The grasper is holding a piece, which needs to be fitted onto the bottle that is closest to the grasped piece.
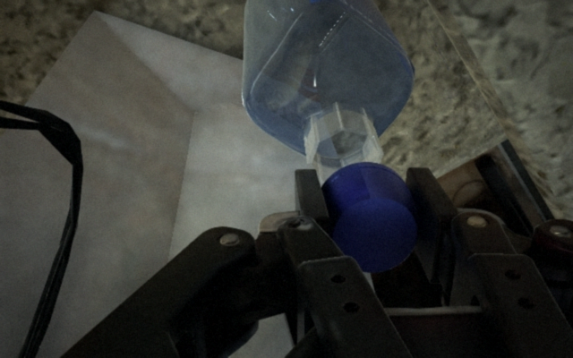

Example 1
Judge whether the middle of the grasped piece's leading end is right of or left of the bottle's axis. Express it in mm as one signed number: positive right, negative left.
+2
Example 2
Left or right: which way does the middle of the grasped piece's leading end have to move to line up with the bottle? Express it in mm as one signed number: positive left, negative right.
+2
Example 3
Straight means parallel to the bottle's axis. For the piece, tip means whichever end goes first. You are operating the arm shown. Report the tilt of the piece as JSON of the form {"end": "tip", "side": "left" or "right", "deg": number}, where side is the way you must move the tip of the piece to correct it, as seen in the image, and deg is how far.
{"end": "tip", "side": "right", "deg": 3.3}
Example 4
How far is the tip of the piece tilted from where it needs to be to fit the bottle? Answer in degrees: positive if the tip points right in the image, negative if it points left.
-3.3°
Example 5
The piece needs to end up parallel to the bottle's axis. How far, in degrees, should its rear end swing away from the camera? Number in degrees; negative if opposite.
+14.3
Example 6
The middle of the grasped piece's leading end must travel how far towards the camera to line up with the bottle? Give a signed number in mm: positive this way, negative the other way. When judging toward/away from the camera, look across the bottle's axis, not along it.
+11
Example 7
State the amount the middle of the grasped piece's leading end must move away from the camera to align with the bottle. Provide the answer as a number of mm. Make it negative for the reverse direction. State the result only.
-11
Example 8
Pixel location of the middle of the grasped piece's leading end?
(362, 205)
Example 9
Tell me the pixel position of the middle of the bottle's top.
(345, 159)
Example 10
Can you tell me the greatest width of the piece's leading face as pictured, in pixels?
95 px
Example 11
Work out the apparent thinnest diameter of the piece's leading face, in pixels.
84 px
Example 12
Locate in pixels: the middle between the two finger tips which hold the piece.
(359, 196)
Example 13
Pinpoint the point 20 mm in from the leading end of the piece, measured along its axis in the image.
(373, 234)
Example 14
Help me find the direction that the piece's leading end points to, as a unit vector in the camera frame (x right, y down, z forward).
[-0.03, -0.38, 0.92]
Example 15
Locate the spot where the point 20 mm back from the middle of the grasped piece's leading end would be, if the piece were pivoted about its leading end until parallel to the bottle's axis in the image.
(373, 247)
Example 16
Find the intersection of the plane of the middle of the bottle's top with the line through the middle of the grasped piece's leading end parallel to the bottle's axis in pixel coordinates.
(356, 182)
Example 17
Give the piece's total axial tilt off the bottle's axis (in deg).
14.7°
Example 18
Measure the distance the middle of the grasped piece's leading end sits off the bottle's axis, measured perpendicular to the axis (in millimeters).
11 mm
